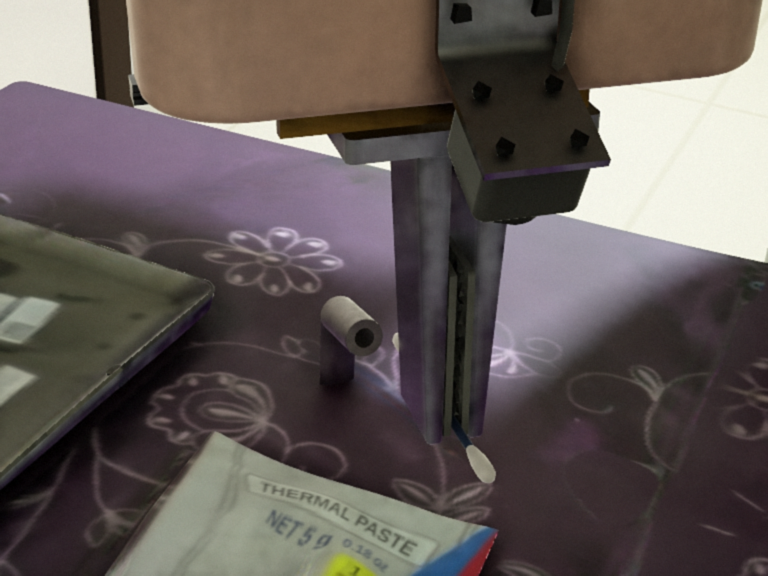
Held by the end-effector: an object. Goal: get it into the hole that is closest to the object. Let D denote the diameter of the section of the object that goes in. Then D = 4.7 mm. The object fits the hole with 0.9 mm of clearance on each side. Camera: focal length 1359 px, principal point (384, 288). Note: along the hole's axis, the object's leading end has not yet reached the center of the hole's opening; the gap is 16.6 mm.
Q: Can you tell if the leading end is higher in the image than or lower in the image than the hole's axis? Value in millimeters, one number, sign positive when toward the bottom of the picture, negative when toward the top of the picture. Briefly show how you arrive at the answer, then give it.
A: Leading end at (397, 335), hole at (364, 338)
Gap along the axis ≈ 16.6 mm
Pushed straight in, it lands at (377, 318)
Its miss has a component of 17.4 px toward the top of the picture
Scale that way ≈ 3.06 px/mm
Offset = 17.4 / 3.06 = 5.7 mm
Answer: -5.7

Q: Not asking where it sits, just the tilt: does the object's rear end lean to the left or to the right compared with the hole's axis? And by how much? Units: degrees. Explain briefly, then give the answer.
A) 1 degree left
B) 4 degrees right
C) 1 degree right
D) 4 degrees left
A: Leading end at (397, 335)
50 mm back along its center line: (450, 419)
If it were straight, that would be at (464, 394)
The difference has a component of 12.4 px to the left
At about 3.5 px/mm, that's 12.4 / 3.5 = 3.5 mm
Its rear end leans asin(3.5 / 50) = 4° that way, so its leading end points to the right
Answer: D

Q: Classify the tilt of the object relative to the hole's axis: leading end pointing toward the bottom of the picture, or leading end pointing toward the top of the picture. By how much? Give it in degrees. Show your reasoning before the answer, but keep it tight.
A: Leading end at (397, 335)
50 mm back along its center line: (450, 419)
If it were straight, that would be at (464, 394)
The difference has a component of 23.3 px toward the bottom of the picture
At about 3.5 px/mm, that's 23.3 / 3.5 = 6.7 mm
Its rear end leans asin(6.7 / 50) = 8° that way, so its leading end points toward the top of the picture
Answer: 8 degrees up
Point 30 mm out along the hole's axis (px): (399, 370)
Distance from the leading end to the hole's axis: 7.2 mm
